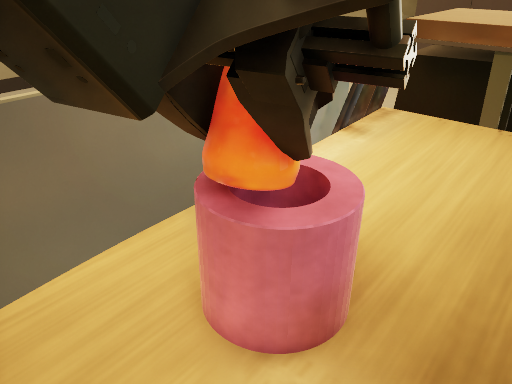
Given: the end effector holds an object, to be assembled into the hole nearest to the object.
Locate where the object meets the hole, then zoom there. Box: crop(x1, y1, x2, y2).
crop(60, 80, 360, 380)
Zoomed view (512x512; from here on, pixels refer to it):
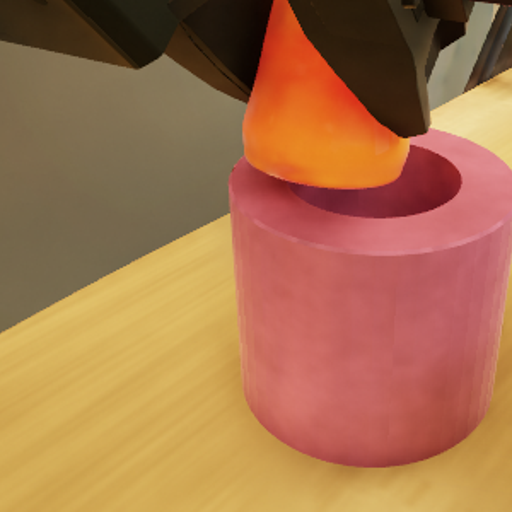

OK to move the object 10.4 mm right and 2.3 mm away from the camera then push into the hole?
Not yet. Swing the object's back end 6° left and 9° towards the camera, pivoting on its leading end. Then make that move, and guide it straight in.

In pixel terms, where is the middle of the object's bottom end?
[322, 167]

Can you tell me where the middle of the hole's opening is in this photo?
[373, 174]

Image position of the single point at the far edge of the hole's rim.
[371, 139]

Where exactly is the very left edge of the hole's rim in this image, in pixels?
[286, 173]

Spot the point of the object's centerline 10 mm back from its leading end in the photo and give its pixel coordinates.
[328, 119]

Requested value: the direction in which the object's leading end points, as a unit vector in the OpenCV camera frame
[-0.12, 0.94, 0.32]

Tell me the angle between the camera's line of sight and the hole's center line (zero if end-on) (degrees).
64

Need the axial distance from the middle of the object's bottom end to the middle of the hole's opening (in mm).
2.6

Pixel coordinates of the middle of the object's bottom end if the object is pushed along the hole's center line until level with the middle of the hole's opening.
[322, 178]
